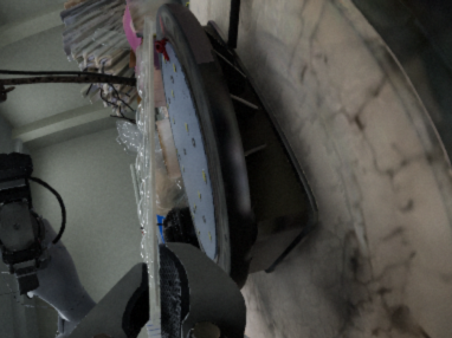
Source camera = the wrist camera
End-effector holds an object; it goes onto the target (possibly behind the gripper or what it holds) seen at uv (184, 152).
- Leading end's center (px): (155, 169)
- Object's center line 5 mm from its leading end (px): (147, 169)
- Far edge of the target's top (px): (176, 155)
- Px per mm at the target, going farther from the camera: 0.1
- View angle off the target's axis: 84 degrees
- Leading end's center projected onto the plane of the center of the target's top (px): (188, 162)
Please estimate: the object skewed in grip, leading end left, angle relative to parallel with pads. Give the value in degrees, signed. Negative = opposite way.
-89
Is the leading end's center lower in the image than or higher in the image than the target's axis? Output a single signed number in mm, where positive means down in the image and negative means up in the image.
8
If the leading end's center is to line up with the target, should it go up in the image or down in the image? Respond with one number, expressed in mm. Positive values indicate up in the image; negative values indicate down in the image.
8
